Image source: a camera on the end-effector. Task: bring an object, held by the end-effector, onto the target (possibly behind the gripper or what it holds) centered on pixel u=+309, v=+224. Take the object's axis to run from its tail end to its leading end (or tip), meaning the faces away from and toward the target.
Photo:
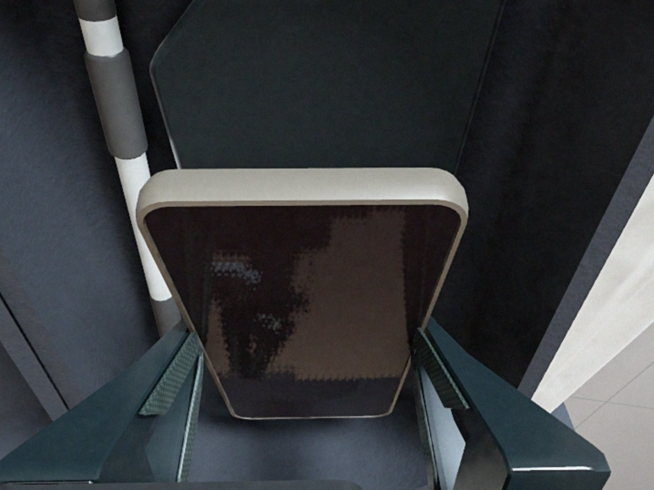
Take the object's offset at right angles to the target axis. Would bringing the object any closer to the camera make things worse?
No
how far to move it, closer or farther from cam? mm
closer, 27 mm
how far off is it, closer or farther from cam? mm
farther, 27 mm
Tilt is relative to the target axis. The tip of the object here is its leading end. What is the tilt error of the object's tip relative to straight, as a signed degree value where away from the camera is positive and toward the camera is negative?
-14°
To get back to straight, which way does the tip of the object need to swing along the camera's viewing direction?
Away from the camera
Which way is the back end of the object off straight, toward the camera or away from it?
Away from the camera, by 14°.
